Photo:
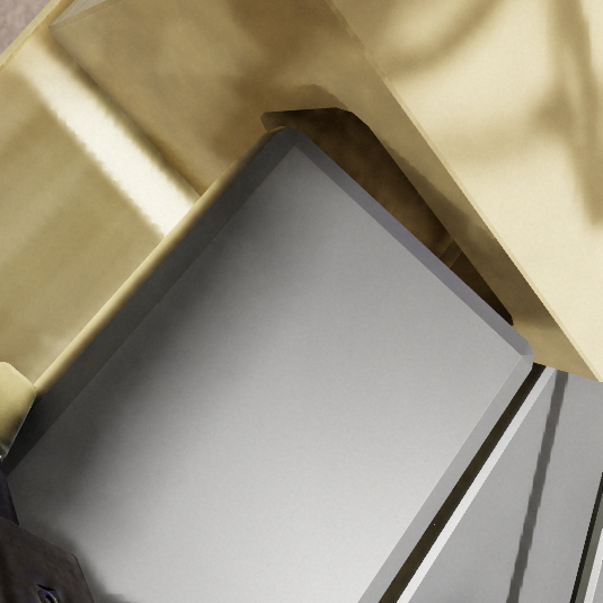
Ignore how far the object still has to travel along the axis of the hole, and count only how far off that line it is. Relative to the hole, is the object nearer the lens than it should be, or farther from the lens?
Nearer

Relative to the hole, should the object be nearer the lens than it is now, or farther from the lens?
Farther

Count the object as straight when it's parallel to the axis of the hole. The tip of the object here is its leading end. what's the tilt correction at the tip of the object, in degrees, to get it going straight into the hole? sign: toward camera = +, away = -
+4°

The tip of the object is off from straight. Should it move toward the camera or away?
toward

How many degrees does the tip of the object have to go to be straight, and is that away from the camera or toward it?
4°, toward the camera

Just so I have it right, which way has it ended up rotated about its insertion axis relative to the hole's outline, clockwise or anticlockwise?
Anticlockwise

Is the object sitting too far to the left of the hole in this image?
No

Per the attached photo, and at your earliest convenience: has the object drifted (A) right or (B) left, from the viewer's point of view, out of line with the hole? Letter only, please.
A

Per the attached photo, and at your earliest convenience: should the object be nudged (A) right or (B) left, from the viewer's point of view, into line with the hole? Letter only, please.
B
